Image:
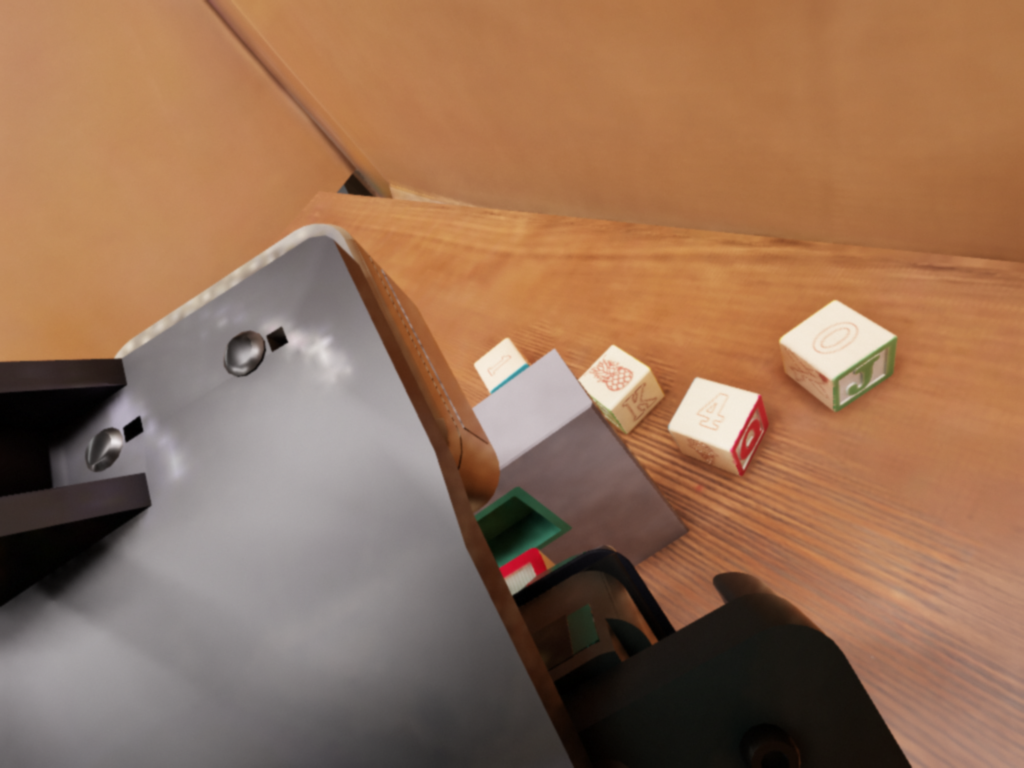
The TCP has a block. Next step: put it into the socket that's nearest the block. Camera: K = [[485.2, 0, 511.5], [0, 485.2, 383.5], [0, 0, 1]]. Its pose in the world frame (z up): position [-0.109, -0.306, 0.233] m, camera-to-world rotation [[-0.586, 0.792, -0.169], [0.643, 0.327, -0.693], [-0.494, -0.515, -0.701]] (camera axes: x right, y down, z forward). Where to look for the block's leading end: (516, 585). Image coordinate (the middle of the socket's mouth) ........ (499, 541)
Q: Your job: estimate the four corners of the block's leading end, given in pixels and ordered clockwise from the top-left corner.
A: (453, 595), (535, 544), (572, 577), (500, 622)

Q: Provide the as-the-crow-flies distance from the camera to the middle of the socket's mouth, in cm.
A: 17.9 cm

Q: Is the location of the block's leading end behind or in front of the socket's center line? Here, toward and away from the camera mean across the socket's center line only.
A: In front

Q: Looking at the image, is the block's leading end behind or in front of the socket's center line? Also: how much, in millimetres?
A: 3 mm in front

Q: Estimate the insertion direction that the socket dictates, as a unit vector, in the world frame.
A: [-0.41, -0.91, 0.00]

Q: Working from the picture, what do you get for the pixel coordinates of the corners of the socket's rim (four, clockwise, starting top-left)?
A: (428, 554), (514, 495), (561, 530), (486, 580)

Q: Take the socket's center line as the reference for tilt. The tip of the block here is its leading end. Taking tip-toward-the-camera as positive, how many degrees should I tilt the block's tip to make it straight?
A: 3 degrees

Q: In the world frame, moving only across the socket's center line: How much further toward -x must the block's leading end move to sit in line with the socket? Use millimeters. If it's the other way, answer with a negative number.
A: -1

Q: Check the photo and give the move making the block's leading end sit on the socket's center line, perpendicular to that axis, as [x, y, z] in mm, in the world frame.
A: [1.1, -0.5, -2.5]

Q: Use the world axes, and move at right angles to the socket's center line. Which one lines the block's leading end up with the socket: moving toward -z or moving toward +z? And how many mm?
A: 2 mm -z

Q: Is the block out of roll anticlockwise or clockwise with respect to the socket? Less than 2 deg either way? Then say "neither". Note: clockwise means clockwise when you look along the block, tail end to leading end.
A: Clockwise

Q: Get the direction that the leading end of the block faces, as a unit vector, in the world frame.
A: [-0.40, -0.91, -0.05]

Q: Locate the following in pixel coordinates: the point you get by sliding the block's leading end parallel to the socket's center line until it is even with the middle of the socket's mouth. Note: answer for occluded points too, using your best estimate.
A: (498, 537)
